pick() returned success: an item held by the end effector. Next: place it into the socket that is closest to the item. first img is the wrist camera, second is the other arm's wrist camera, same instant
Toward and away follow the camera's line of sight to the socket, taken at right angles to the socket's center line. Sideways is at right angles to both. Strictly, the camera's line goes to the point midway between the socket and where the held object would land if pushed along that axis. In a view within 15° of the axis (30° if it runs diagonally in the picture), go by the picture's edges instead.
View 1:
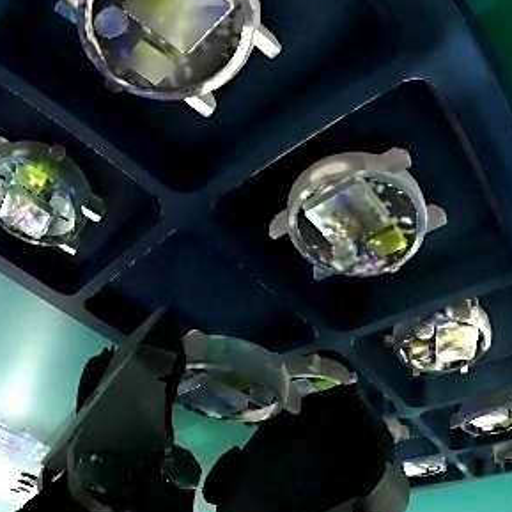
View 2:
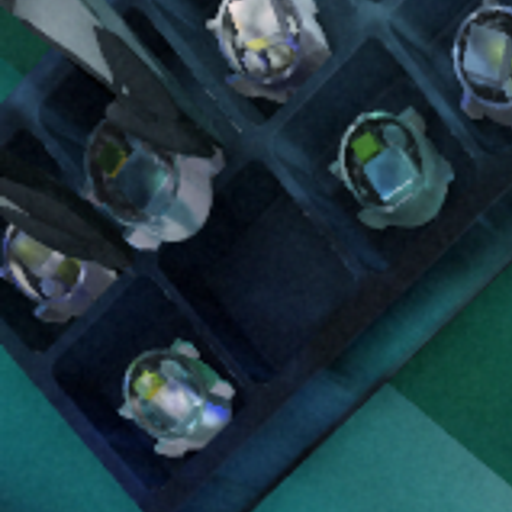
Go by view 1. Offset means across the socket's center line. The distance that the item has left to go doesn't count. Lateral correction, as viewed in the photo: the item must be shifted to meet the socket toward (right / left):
Left

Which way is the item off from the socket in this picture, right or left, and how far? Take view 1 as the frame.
Right, 13.1 mm

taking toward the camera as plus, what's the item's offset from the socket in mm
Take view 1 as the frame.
+10.6 mm

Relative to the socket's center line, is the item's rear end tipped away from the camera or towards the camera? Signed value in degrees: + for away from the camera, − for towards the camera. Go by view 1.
0

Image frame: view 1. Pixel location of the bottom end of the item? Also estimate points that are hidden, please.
(227, 367)

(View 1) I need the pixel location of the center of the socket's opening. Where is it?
(195, 321)

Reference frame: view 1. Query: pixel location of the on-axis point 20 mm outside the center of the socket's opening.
(181, 371)

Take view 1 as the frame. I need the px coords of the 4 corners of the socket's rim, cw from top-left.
(79, 305), (186, 222), (324, 339), (200, 380)

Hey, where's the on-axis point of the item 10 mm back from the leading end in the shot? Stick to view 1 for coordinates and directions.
(220, 397)

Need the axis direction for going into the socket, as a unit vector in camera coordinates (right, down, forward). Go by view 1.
[0.20, -0.83, 0.53]

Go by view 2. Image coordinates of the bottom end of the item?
(168, 190)

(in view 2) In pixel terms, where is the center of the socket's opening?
(258, 273)

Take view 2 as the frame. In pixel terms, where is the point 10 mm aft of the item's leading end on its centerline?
(130, 168)

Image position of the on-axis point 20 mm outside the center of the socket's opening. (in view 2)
(193, 237)

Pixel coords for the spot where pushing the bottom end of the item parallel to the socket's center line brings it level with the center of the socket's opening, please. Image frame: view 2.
(237, 231)

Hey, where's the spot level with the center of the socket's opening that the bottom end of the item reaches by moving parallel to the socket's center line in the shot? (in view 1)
(238, 312)
